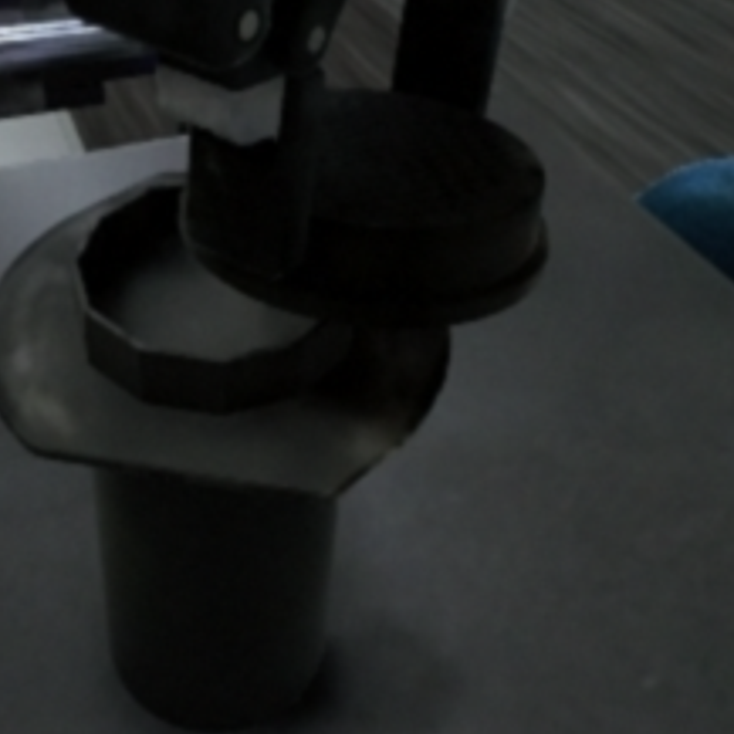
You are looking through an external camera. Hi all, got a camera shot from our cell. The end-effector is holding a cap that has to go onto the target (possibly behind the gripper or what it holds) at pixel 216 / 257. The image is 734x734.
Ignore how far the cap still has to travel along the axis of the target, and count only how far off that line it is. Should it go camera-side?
No.
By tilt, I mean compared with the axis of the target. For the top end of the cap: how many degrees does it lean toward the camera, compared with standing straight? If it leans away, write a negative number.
-8°
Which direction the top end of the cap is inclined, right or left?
It is inclined to the right.
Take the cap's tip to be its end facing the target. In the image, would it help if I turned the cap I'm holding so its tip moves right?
Yes
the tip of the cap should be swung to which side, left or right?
right
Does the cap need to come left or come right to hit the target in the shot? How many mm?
Left, 29.9 mm
